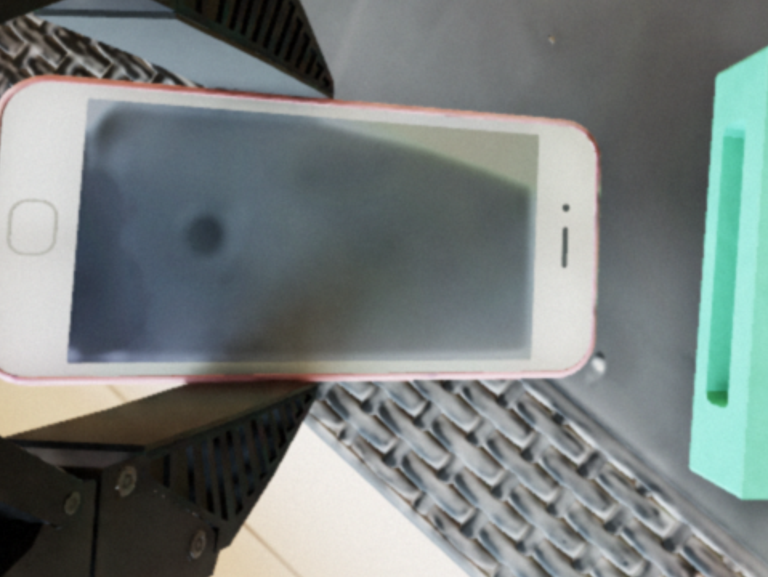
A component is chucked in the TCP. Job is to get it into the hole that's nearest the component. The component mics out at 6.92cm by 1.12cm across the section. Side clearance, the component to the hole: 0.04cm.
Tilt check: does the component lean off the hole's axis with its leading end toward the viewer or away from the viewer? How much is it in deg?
0 degrees

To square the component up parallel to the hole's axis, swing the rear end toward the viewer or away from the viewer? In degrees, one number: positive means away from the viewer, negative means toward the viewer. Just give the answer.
0

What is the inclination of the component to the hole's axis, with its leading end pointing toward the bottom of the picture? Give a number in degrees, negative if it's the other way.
-4

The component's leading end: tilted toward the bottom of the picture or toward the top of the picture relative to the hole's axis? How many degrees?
4 degrees up

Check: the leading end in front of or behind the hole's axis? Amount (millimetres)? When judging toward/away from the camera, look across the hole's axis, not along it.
32 mm behind

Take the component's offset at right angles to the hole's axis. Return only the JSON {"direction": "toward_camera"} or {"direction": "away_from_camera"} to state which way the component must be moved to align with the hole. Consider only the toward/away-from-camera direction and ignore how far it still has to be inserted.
{"direction": "toward_camera"}

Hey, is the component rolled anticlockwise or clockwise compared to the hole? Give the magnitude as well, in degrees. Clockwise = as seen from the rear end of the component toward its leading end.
1 degree clockwise

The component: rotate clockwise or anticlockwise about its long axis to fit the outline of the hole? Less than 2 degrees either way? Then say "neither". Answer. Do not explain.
neither
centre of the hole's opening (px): (725, 260)
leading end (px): (595, 248)
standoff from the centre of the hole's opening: 24 mm
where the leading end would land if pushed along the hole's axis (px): (674, 256)
